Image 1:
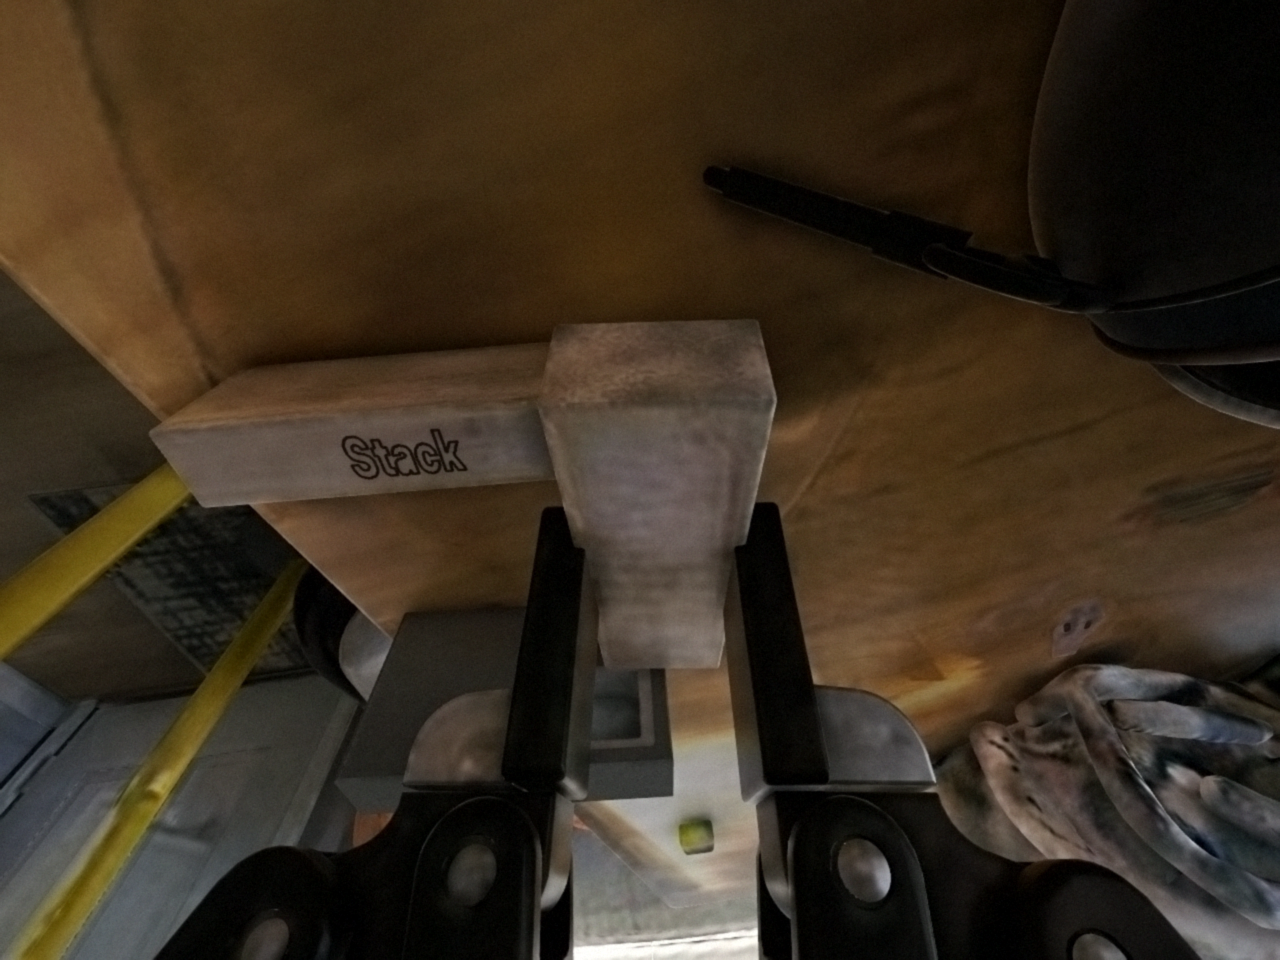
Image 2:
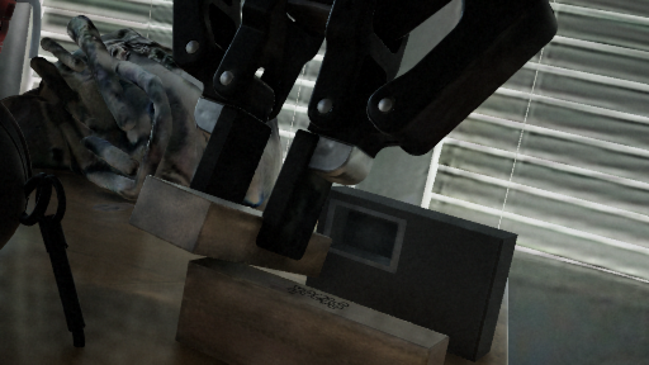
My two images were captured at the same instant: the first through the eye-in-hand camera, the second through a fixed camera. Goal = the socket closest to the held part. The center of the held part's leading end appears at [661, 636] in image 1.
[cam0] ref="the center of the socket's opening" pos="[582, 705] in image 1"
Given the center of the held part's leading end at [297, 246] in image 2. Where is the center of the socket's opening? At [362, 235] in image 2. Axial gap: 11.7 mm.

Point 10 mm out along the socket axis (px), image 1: [577, 679]
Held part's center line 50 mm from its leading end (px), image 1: [658, 498]
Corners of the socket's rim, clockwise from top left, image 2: [336, 204], [399, 223], [389, 266], [327, 246]
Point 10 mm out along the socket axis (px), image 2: [349, 237]
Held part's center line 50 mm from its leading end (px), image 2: [220, 226]
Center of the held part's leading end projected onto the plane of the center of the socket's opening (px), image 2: [314, 243]
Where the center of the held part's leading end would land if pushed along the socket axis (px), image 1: [661, 667]
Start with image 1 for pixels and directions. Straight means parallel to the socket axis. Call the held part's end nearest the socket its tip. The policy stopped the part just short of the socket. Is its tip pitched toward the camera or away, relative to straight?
Its tip is pitched away from the camera.
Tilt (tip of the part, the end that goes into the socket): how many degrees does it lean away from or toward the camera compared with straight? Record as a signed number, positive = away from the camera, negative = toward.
13.7°
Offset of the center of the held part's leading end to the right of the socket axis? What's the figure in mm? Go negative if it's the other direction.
19.2
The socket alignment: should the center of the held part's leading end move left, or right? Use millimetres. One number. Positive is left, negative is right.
19.2
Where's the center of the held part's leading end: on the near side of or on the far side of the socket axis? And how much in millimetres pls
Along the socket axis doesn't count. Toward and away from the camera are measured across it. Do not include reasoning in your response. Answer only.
Far side, 7.1 mm
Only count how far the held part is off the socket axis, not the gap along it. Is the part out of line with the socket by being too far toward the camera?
No
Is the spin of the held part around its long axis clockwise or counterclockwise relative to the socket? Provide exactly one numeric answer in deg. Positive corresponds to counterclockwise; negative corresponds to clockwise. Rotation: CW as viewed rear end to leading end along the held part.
-3.7
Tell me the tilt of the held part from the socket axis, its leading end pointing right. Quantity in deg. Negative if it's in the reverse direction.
1.9
